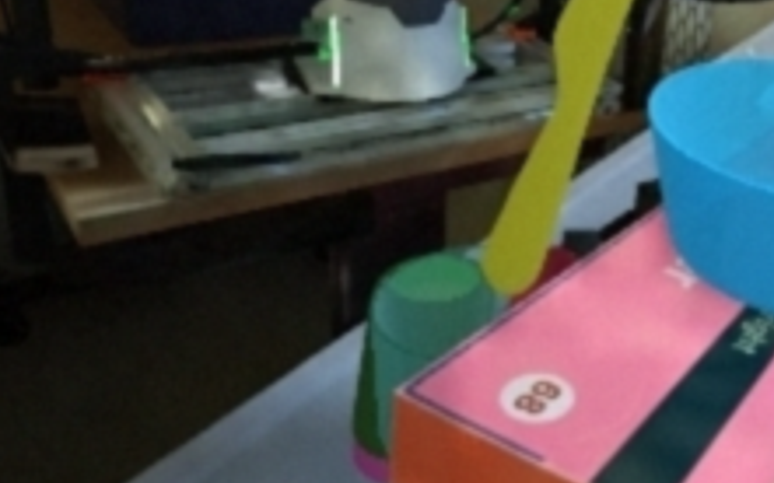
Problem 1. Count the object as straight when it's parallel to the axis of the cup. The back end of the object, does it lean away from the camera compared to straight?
Yes
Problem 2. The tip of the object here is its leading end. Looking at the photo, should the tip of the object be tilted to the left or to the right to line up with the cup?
To the right.
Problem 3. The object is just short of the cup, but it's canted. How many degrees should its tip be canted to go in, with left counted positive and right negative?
-15°
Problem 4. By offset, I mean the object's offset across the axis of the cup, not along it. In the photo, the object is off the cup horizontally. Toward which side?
The right side
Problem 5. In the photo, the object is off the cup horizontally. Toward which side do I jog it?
The left side
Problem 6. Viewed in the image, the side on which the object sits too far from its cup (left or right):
Right
